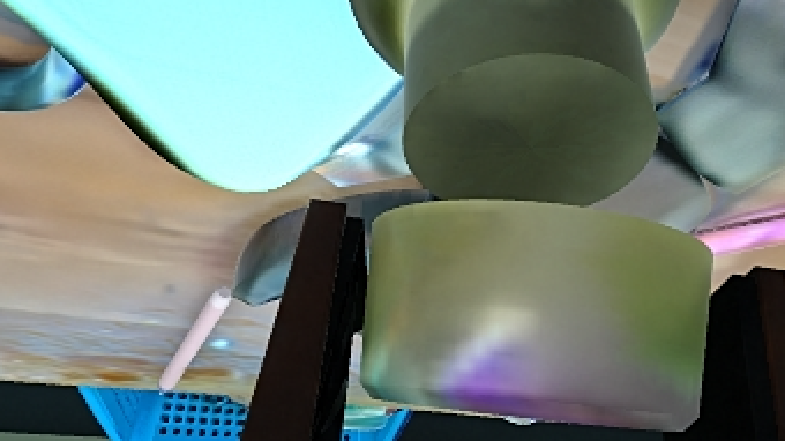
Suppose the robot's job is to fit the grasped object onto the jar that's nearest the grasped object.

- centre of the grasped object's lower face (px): (540, 250)
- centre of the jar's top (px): (532, 149)
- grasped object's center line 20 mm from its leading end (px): (525, 392)
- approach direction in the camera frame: [-0.06, -0.91, 0.42]
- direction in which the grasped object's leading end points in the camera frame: [0.10, -0.99, 0.10]
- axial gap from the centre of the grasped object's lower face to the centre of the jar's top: 17.7 mm
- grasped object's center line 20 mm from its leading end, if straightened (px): (552, 384)
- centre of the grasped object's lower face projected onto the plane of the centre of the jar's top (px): (530, 148)
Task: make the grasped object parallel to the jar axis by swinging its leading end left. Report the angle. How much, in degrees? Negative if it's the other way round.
10.9
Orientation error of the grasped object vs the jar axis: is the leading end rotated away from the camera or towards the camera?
towards
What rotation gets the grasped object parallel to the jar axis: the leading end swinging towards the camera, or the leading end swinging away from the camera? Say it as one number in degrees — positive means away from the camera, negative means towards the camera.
18.2
